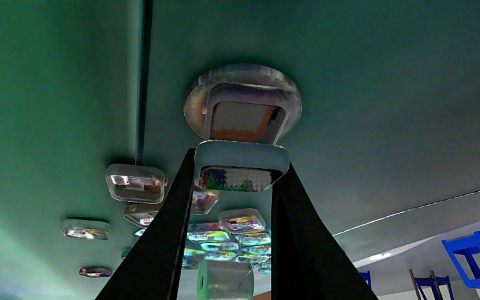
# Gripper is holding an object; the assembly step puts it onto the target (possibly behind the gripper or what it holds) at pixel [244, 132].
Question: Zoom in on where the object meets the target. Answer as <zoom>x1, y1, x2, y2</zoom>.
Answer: <zoom>160, 70, 310, 220</zoom>
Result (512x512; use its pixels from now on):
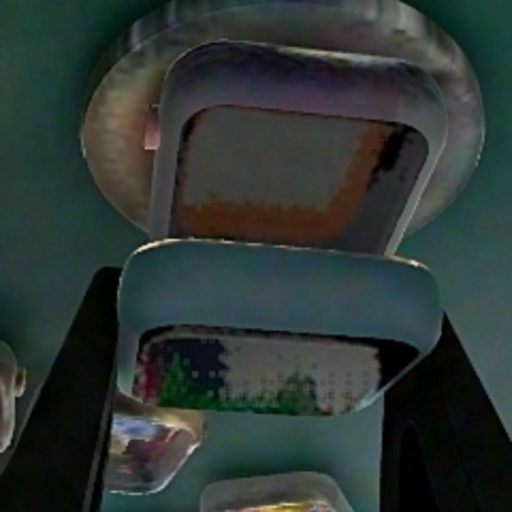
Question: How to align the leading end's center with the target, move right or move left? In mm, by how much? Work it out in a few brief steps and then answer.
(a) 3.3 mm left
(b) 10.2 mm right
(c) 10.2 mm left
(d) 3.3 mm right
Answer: Leading end at [264, 309], target at [287, 212]
Gap along the axis ≈ 15.3 mm
Pushed straight on, it lands at [263, 213]
Its miss has a component of 23.9 px left
Scale that way ≈ 7.32 px/mm
Offset = 23.9 / 7.32 = 3.3 mm
=> d
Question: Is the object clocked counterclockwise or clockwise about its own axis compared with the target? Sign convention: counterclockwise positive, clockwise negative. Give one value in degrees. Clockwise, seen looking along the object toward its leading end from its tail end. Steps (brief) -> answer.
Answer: Across its leading end, its midline runs from [120, 298] to [402, 320]
Matched to the target, that would run from [120, 298] to [402, 319]
So it's rolled about 1° clockwise
=> -1
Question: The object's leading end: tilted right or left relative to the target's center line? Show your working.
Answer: Leading end at [264, 309]
10 mm back along its center line: [262, 385]
If it were straight, that would be at [264, 379]
The difference has a component of 2.8 px left
At about 8.11 px/mm, that's 2.8 / 8.11 = 0.3 mm
Its tail end leans asin(0.3 / 10) = 2° that way, so its leading end points right
=> Right
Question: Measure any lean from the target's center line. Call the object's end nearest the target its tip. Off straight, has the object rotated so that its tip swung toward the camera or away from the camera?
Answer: Toward the camera
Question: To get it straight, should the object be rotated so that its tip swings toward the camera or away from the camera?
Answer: Away from the camera
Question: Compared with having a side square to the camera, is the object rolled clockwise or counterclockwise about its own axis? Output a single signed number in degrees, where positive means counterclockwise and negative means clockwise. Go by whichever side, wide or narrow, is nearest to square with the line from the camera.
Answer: -9
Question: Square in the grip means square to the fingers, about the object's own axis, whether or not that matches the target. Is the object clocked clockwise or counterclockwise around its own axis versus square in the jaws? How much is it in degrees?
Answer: Clockwise, 1°
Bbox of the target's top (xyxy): [158, 105, 434, 293]
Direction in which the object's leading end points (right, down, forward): [0.02, -0.93, 0.36]
